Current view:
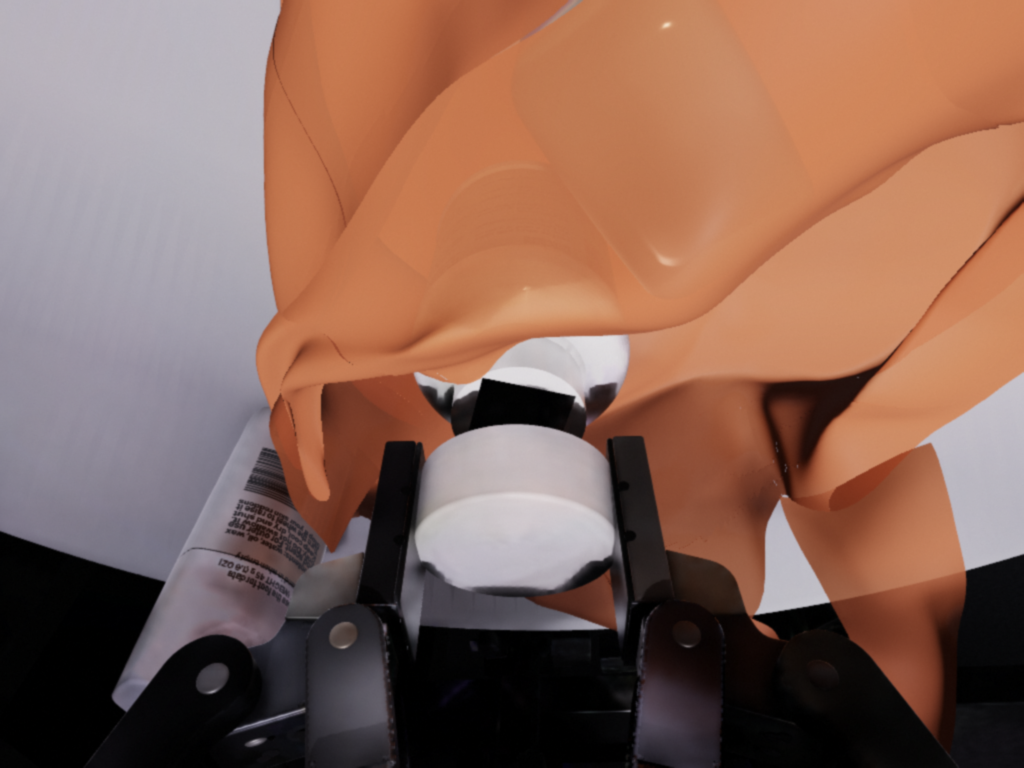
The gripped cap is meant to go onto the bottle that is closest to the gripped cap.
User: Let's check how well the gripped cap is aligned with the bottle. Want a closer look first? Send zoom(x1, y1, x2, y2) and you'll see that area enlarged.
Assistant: zoom(320, 290, 650, 620)
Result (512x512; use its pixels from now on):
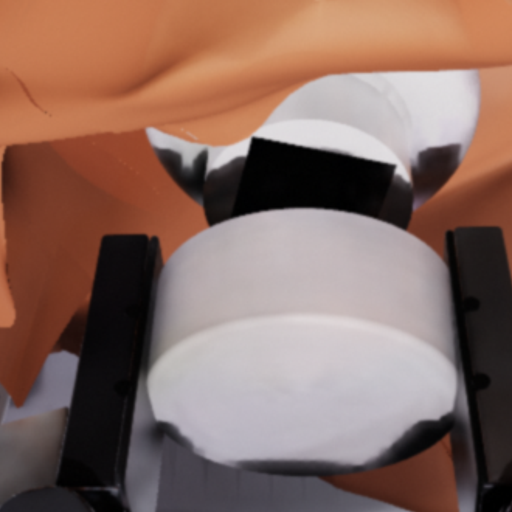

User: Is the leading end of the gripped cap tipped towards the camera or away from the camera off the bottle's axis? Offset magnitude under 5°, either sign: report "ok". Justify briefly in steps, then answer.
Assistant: If it were straight, the gripped cap would be seen about 46° from end-on
It's seen about 56° from end-on
Its tail end leans 56 - 46 = 10° away from the camera, so its leading end points towards the camera
So: Towards

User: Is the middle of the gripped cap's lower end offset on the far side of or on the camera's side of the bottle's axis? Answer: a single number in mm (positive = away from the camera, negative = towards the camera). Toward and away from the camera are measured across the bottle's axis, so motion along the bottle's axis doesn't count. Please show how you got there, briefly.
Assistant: Leading end at (305, 302), bottle at (308, 204)
Gap along the axis ≈ 19.4 mm
Pushed straight on, it lands at (307, 205)
Its miss has a component of 1.6 px away from the camera
Scale that way ≈ 5.19 px/mm
Offset = 1.6 / 5.19 = 0.3 mm
So: 0.3
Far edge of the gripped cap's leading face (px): (304, 378)
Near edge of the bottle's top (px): (309, 118)
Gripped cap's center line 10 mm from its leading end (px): (304, 369)
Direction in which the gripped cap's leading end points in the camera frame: [0.02, -0.74, 0.67]
